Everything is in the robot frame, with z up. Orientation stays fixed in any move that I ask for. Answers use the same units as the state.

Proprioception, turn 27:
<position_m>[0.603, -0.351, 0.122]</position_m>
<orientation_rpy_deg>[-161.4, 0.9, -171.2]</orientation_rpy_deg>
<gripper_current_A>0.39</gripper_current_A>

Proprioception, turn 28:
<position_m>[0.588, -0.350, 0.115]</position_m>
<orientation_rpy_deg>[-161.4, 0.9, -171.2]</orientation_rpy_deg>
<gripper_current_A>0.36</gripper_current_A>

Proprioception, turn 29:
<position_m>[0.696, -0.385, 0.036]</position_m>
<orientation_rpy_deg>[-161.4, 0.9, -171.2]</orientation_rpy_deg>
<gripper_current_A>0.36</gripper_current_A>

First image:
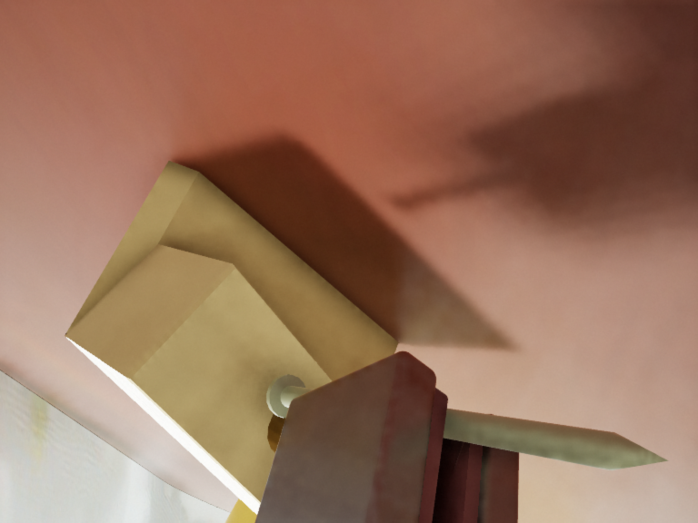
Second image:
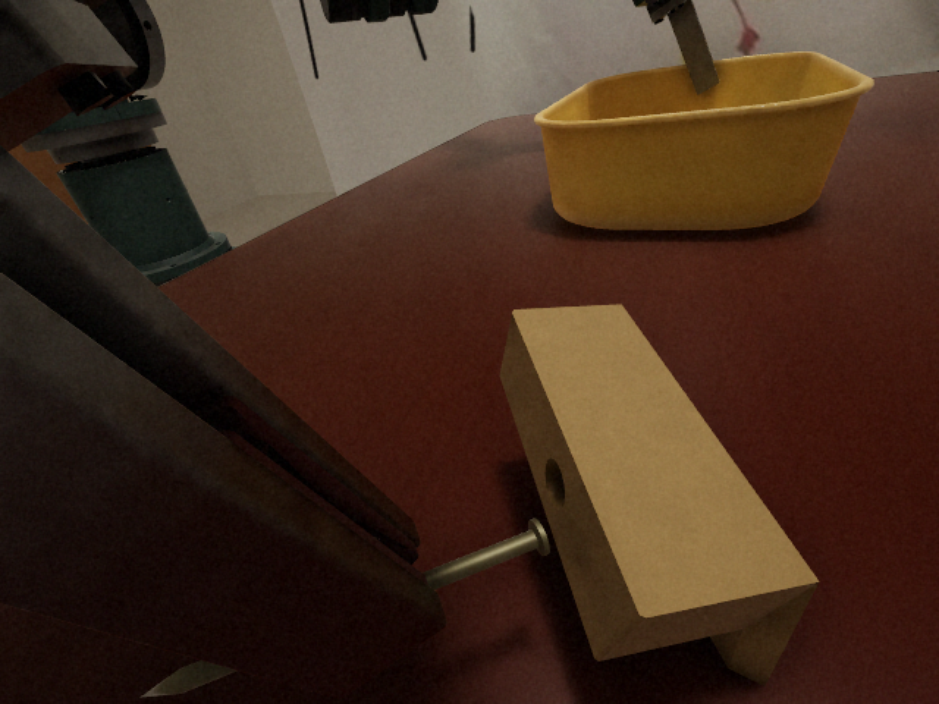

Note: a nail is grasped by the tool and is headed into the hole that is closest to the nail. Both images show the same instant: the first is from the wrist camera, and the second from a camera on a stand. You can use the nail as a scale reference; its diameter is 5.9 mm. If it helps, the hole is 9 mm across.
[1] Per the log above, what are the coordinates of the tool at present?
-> [0.696, -0.385, 0.036]

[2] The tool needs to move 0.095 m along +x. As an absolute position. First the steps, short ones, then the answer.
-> Now at [0.696, -0.385, 0.036]
Move by [0.095, 0.000, 0.000]
x: 0.696 + 0.095 = 0.791
y: -0.385 + 0.000 = -0.385
z: 0.036 + 0.000 = 0.036
Answer: [0.791, -0.385, 0.036]

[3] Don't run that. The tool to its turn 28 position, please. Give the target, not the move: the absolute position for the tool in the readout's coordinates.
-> [0.588, -0.350, 0.115]
